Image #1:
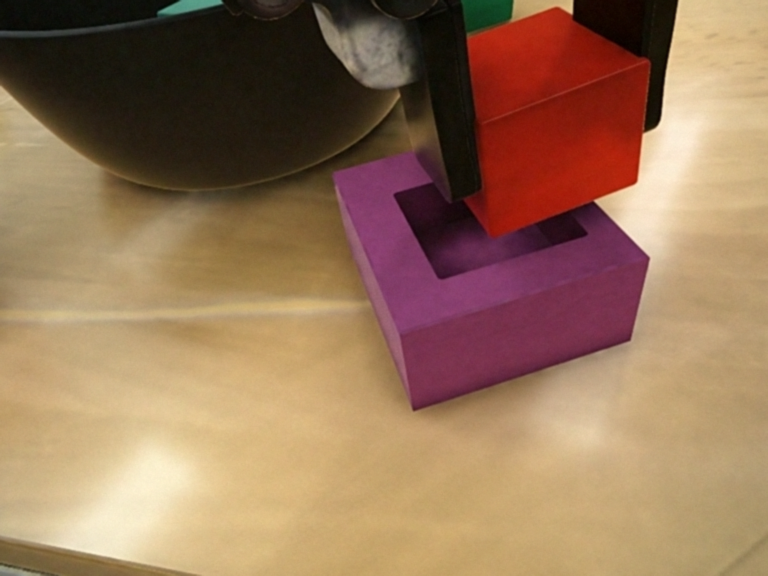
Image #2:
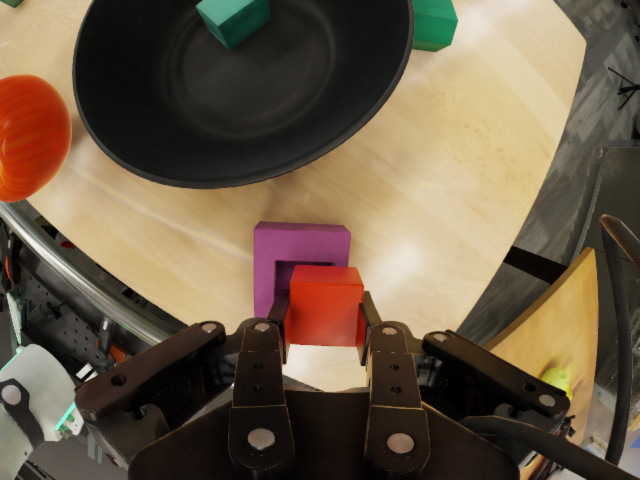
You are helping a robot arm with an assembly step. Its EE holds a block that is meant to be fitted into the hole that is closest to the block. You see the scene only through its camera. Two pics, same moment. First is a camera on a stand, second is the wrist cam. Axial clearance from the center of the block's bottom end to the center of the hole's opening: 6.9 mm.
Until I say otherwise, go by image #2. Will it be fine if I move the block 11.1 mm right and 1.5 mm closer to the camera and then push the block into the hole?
No. That move goes the wrong way. Swing the block's tail end 5° right, pivoting on its leading end. Shift the block 11.1 mm left and 1.5 mm closer to the camera. Then guide it straight in.

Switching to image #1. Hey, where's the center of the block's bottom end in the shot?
(528, 172)

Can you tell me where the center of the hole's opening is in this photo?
(483, 212)

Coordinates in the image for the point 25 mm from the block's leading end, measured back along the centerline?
(523, 65)

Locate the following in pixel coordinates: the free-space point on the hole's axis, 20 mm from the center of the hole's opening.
(481, 134)

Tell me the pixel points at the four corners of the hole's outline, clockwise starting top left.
(392, 193), (519, 157), (590, 235), (439, 280)

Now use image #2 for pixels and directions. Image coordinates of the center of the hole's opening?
(303, 289)

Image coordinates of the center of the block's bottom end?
(324, 294)

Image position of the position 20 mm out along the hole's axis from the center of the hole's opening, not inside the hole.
(304, 305)

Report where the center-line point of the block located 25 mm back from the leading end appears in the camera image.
(325, 315)

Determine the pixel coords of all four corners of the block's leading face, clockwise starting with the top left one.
(295, 263), (357, 266), (352, 321), (294, 319)

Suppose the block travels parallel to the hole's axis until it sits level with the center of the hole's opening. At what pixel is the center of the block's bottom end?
(323, 289)

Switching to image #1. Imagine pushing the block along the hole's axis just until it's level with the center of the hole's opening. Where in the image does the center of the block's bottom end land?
(527, 197)

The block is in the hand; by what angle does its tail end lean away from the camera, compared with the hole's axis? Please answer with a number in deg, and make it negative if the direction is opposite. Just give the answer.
-2

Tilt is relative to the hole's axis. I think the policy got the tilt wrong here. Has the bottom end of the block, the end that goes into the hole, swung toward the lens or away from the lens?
away
